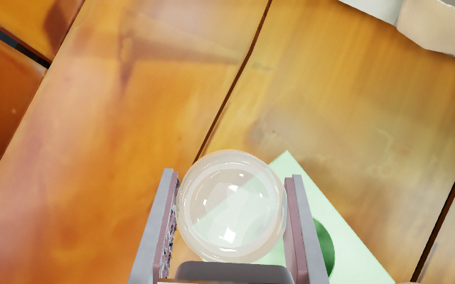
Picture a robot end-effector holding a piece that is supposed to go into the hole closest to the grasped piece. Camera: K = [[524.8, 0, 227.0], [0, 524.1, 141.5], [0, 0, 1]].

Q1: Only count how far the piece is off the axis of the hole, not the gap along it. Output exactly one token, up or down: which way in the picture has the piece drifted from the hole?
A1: up
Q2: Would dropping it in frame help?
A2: Yes
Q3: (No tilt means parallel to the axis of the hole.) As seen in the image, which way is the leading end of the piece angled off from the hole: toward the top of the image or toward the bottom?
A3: top
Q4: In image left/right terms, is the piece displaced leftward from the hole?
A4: Yes
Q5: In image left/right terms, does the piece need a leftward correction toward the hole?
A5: No
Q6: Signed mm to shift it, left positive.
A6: -24.6 mm
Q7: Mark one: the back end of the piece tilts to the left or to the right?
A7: right
